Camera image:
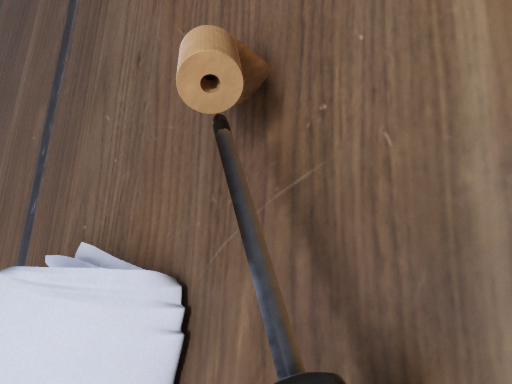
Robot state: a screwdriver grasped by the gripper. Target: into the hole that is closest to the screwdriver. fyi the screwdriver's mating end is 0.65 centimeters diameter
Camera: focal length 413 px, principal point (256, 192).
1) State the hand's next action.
Swing the screwdriver's back end 7 degrees to the left and 7 degrees nearer to the camera, pivoting on its leading end. Shift the screwdriver 2.5 mm to the left and 9.4 mm nearer to the camera. Then guide it straight in.

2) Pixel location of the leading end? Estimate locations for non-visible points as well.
(218, 115)

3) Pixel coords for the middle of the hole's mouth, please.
(210, 83)

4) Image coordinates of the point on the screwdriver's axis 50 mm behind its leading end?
(243, 204)

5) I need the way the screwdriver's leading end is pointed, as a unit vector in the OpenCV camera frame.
[-0.22, -0.70, 0.68]

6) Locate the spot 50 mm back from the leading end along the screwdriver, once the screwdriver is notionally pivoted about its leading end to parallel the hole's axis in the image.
(223, 191)

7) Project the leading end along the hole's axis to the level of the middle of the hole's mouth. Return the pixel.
(217, 104)
